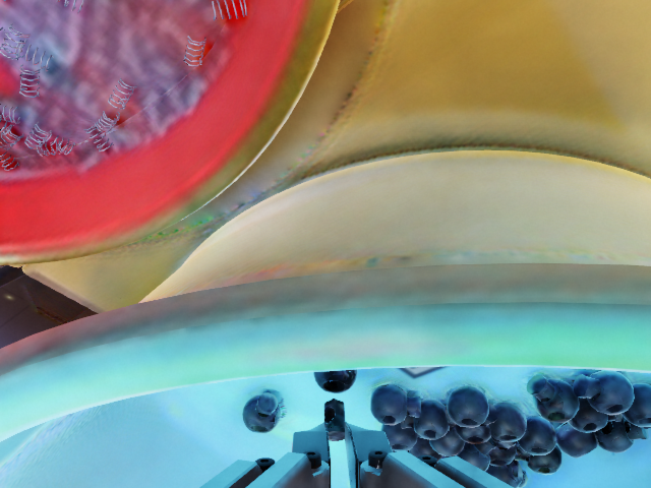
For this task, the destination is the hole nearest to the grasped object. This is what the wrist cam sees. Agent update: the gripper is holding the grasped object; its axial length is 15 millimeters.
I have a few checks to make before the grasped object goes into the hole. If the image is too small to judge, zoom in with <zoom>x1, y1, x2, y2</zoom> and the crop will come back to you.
<zoom>300, 350, 410, 460</zoom>
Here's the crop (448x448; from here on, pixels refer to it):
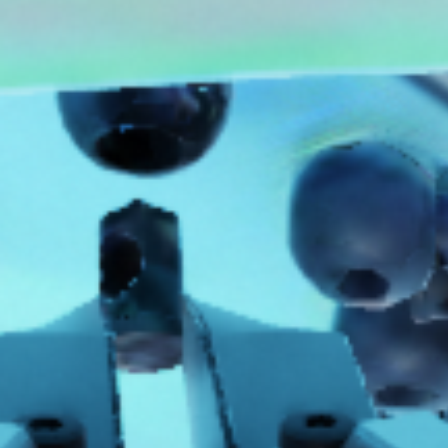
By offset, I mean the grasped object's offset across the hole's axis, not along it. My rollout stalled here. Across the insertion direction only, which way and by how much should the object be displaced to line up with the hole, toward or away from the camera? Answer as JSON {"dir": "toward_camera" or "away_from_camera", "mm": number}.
{"dir": "toward_camera", "mm": 5.2}
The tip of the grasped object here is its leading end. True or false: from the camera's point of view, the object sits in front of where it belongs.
False
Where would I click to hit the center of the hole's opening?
(140, 149)
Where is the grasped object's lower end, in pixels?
(138, 204)
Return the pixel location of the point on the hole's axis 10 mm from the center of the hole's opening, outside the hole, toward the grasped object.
(134, 243)
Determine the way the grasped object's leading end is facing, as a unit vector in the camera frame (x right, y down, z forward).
[-0.02, -0.73, 0.68]
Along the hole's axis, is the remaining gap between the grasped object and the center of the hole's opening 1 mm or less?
no
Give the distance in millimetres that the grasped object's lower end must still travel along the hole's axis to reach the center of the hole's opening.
3.2 mm
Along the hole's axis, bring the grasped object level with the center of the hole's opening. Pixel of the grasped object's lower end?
(140, 175)
